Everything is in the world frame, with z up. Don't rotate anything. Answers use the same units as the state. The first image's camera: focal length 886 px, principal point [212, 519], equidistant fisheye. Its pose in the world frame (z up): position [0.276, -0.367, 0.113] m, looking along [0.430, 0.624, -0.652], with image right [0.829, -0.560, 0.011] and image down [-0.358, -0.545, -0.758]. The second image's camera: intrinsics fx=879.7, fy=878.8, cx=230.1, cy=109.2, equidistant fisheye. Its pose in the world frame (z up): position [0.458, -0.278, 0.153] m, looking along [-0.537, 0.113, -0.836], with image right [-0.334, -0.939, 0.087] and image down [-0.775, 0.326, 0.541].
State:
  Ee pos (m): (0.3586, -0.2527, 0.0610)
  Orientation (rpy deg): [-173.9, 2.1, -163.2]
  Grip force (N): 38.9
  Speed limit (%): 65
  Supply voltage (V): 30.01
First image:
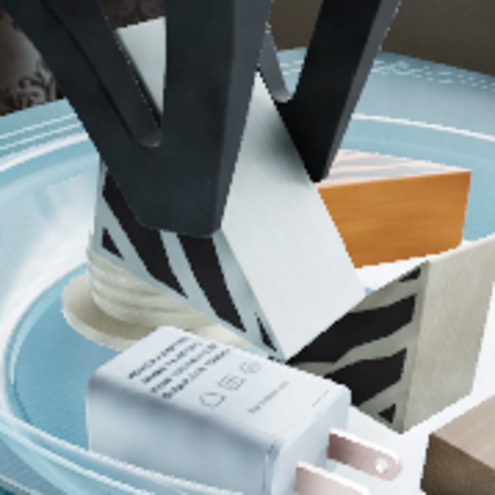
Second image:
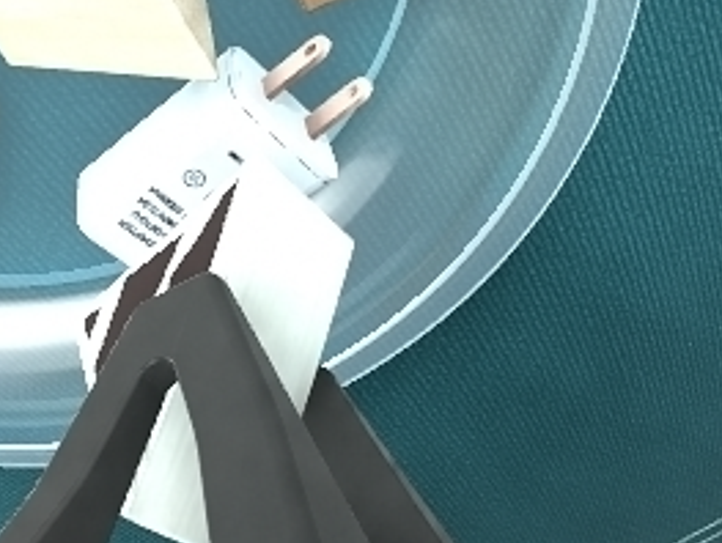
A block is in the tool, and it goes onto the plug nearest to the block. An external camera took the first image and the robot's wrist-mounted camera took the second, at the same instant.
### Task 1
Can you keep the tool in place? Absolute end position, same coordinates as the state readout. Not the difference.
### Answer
(0.3586, -0.2527, 0.0610)

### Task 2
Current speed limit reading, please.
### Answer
65%

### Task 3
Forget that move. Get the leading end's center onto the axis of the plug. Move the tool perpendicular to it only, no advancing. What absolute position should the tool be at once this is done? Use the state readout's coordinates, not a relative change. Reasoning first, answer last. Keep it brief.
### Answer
Now at (0.3586, -0.2527, 0.0610)
Move by (-0.0016, 0.0006, 0.0000)
x: 0.3586 - 0.0016 = 0.3570
y: -0.2527 + 0.0006 = -0.2521
z: 0.0610 + 0.0000 = 0.0610
Answer: (0.3570, -0.2521, 0.0610)
